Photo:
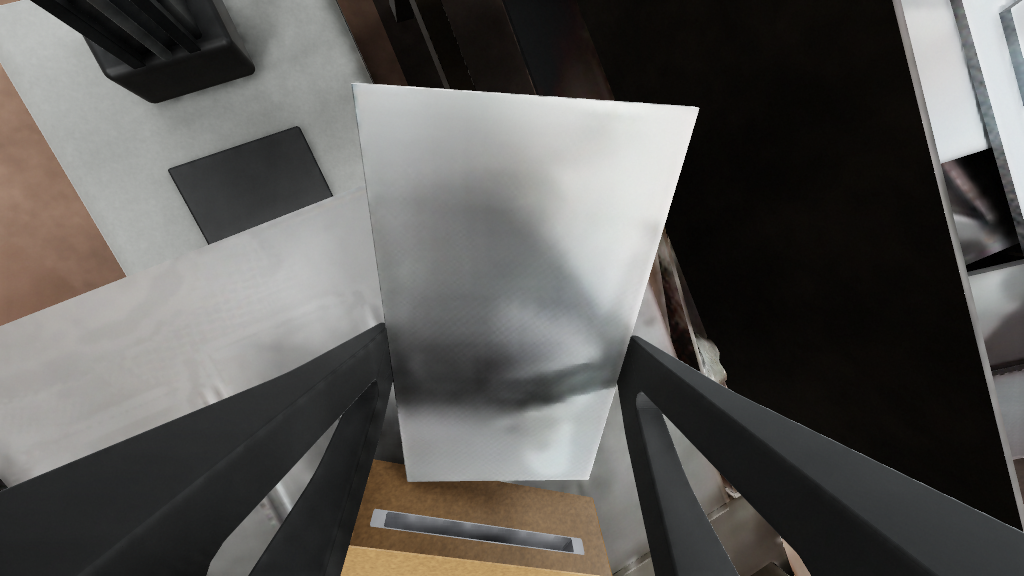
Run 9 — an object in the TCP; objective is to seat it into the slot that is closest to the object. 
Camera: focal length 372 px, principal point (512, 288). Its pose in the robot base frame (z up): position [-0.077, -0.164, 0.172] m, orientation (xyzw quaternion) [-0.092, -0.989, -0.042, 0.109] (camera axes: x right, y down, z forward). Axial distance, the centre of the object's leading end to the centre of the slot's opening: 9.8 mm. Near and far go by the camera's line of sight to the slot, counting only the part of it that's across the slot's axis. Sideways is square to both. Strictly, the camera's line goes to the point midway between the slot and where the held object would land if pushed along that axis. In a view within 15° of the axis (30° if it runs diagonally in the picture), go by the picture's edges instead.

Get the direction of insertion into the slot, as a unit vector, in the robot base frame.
[0.41, 0.78, -0.47]

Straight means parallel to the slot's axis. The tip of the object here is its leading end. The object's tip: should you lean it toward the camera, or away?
toward

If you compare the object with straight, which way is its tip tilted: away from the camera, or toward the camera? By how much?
Away from the camera, 10 degrees

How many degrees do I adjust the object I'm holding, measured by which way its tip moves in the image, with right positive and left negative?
-14°

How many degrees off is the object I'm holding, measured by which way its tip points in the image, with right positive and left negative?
14°

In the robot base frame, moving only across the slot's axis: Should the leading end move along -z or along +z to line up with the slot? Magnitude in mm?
11.6 mm +z

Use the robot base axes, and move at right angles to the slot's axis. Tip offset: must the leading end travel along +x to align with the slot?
Yes

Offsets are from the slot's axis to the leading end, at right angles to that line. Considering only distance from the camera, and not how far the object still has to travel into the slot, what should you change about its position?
Move it closer to the camera
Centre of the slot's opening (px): (484, 532)
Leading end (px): (499, 476)
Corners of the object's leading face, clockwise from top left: (409, 473), (586, 471), (588, 479), (407, 481)
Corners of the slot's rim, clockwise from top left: (387, 511), (571, 538), (574, 552), (383, 527)
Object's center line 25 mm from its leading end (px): (503, 427)
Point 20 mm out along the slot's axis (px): (507, 497)
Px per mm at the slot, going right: 3.3
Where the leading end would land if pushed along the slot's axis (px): (489, 493)
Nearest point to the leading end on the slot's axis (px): (495, 516)
